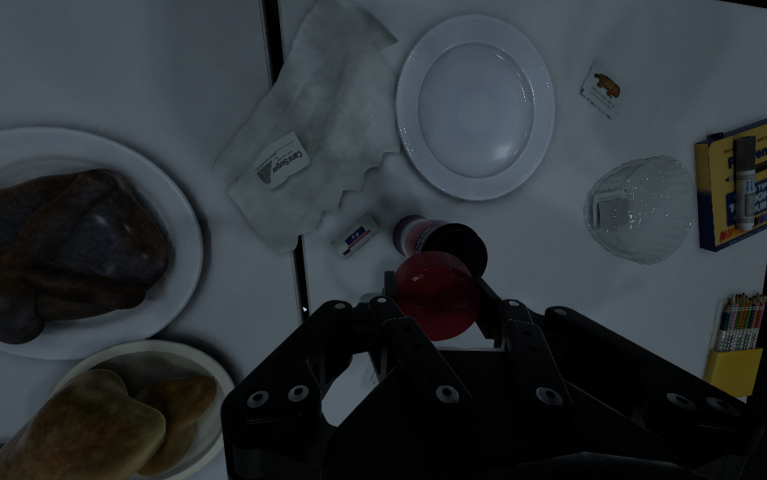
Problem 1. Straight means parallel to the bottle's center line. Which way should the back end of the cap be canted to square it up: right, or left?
It should be canted right.
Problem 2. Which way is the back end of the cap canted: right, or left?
It's canted left.
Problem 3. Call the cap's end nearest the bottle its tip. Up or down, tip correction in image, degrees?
Down 12°
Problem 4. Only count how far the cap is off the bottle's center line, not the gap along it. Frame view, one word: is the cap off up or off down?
down
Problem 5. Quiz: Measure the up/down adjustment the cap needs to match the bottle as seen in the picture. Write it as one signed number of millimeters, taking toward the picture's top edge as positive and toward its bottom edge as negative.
+11.5 mm
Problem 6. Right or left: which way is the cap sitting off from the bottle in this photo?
left
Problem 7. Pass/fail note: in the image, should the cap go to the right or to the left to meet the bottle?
To the right
